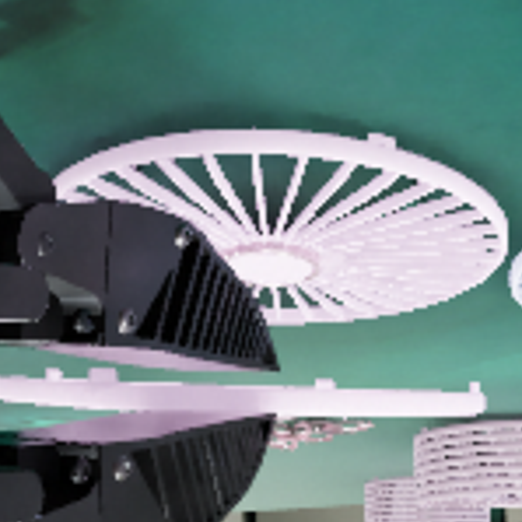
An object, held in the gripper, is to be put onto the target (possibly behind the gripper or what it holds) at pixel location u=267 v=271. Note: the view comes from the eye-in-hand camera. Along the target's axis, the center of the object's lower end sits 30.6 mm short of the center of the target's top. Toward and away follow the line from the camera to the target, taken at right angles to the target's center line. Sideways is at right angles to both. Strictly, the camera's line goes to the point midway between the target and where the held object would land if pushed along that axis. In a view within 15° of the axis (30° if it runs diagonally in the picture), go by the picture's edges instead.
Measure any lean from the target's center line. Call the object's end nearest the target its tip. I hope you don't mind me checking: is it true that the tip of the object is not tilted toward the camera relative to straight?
No
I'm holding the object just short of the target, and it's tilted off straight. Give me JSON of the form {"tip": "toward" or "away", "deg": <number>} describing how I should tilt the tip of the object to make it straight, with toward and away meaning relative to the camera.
{"tip": "away", "deg": 12}
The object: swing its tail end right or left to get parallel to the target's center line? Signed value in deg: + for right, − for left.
1
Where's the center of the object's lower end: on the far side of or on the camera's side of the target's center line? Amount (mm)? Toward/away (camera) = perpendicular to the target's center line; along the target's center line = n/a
Unclear from this view: somewhere between 7.0 mm to the camera's side and 6.0 mm to the far side. A closer look or another angle would help.
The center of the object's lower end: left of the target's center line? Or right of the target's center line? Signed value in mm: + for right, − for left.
-7.4
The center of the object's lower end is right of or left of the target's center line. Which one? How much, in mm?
7.4 mm left
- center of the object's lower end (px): (240, 375)
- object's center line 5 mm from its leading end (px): (239, 393)
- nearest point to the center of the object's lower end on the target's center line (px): (265, 373)
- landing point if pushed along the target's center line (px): (243, 274)
